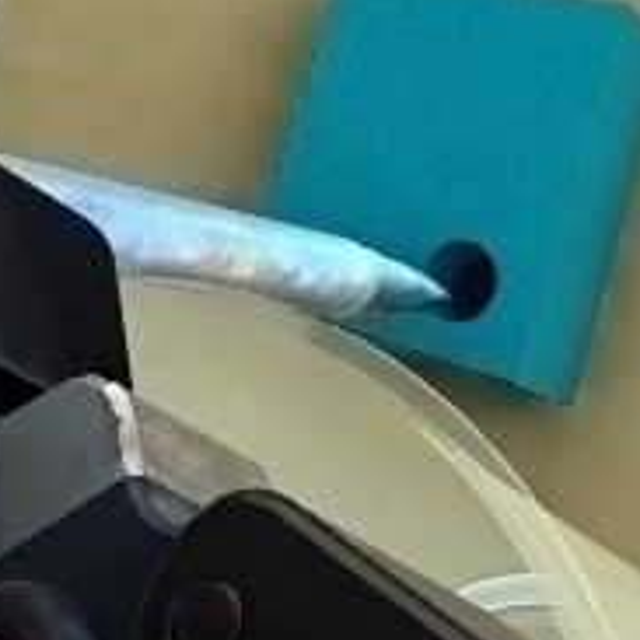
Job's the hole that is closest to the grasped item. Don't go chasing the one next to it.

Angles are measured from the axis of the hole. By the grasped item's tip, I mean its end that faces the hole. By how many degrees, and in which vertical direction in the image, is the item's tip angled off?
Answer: 5° up

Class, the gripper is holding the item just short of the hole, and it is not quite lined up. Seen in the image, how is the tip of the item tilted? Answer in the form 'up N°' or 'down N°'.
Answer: up 5°

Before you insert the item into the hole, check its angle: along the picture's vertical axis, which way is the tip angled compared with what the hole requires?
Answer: Up

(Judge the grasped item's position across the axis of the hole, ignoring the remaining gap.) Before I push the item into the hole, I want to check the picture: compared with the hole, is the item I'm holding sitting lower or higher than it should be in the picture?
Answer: lower
